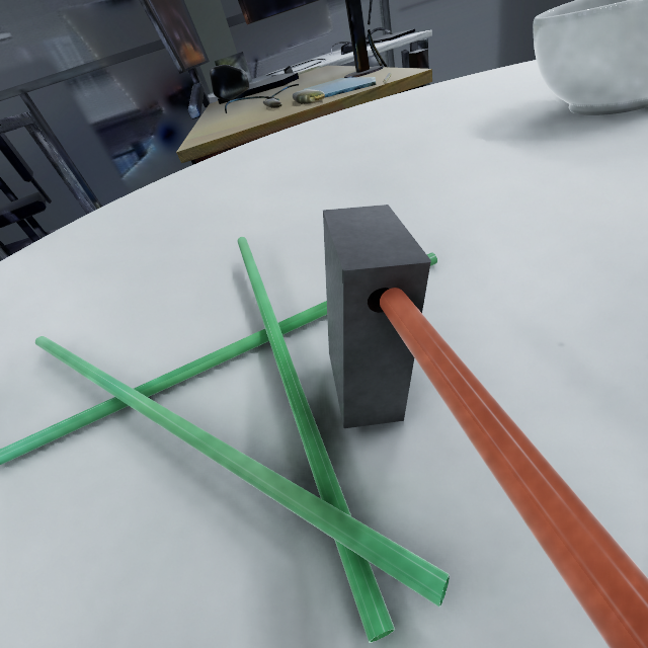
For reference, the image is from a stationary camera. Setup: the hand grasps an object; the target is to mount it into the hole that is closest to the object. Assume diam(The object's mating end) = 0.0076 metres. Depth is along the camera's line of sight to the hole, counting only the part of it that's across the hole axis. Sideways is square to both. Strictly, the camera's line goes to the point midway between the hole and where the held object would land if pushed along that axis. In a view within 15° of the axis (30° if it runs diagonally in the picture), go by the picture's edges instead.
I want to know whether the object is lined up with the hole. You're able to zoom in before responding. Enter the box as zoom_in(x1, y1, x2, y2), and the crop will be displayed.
zoom_in(340, 270, 470, 400)
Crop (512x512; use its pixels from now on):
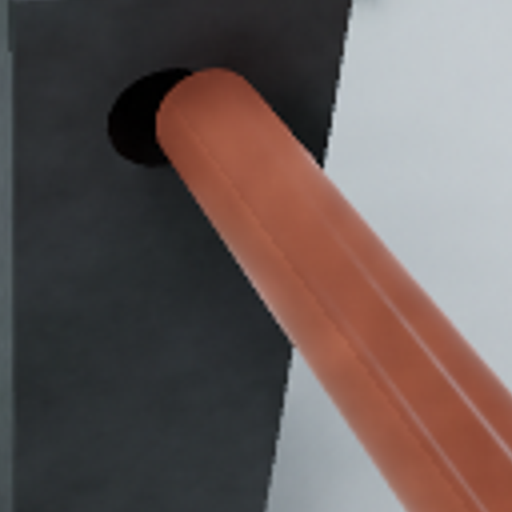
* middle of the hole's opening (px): [165, 119]
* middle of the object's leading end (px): [206, 118]
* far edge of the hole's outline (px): [185, 160]
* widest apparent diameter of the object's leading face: 109 px
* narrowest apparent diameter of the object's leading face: 88 px
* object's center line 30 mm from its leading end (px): [406, 379]
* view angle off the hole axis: 38.1°
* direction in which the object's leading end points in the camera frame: [-0.18, -0.51, 0.84]
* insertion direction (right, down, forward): [-0.12, -0.62, 0.78]
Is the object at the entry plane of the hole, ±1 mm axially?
yes
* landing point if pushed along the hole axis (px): [203, 111]
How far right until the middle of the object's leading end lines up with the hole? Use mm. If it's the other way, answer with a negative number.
-2.6
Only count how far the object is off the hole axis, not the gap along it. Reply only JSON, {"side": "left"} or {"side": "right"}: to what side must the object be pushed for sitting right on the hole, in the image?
{"side": "left"}
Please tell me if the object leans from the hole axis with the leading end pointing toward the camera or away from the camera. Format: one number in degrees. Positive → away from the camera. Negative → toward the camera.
4.6
